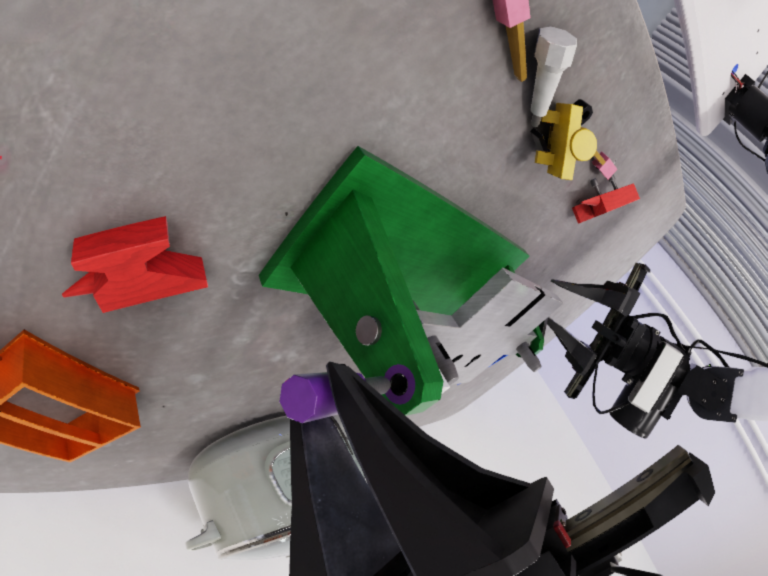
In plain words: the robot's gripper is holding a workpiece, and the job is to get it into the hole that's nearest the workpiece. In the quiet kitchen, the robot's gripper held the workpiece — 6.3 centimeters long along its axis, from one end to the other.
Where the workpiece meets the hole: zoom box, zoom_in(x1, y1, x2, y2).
zoom_in(340, 340, 440, 440)
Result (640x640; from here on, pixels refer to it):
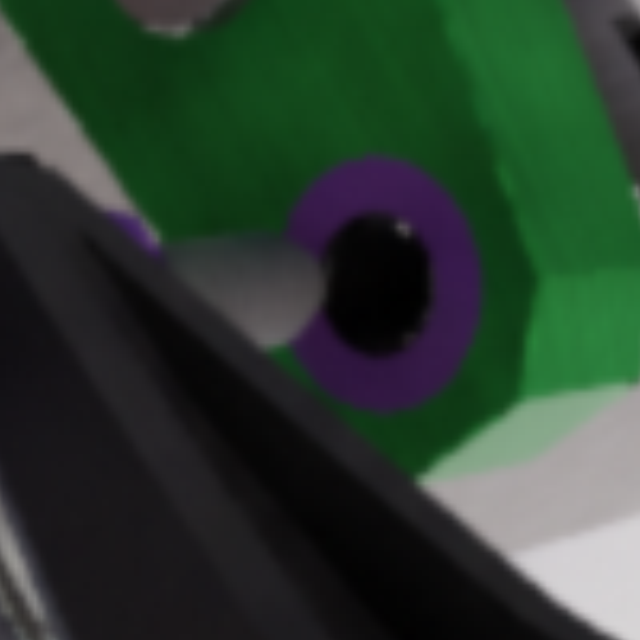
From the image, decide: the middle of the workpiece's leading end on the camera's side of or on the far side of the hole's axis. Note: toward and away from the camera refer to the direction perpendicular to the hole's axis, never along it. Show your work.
Leading end at (287, 284), hole at (376, 284)
Gap along the axis ≈ 4.3 mm
Pushed straight in, it lands at (326, 281)
Its miss has a component of 49.6 px away from the camera
Scale that way ≈ 11.1 px/mm
Offset = 49.6 / 11.1 = 4.5 mm
=> far side
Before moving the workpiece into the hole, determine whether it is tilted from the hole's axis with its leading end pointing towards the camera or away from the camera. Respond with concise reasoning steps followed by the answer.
If it were straight, the workpiece would be seen about 41° from end-on
It's seen about 25° from end-on
Its tail end leans 41 - 25 = 16° towards the camera, so its leading end points away from the camera
=> away
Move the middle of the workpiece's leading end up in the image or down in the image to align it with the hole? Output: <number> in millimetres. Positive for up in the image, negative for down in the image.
-0.5
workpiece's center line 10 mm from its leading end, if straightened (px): (188, 291)
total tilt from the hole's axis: 16°
